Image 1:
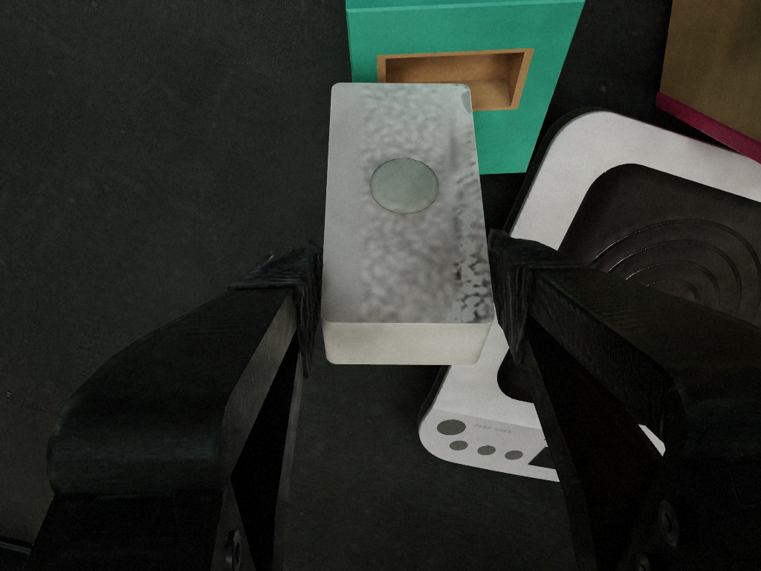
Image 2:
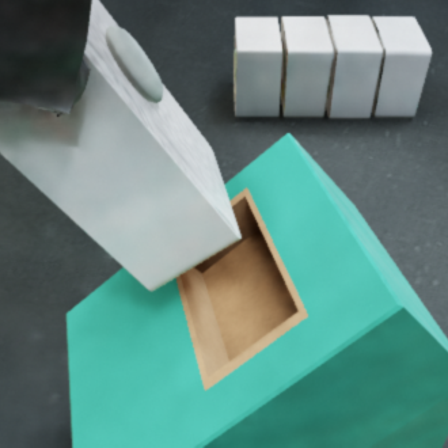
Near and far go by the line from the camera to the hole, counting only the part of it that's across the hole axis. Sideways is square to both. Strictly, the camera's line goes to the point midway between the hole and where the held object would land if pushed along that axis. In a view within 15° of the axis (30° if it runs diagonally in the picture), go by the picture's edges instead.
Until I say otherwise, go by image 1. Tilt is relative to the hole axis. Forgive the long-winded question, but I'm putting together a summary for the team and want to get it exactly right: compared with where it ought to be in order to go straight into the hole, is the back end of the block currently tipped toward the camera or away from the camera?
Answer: Toward
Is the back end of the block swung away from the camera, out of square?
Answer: No
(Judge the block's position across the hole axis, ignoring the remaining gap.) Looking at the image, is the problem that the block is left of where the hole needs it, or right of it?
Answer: It's left of it.
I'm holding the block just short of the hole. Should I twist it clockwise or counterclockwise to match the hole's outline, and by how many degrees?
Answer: Counterclockwise, 2.4 degrees.
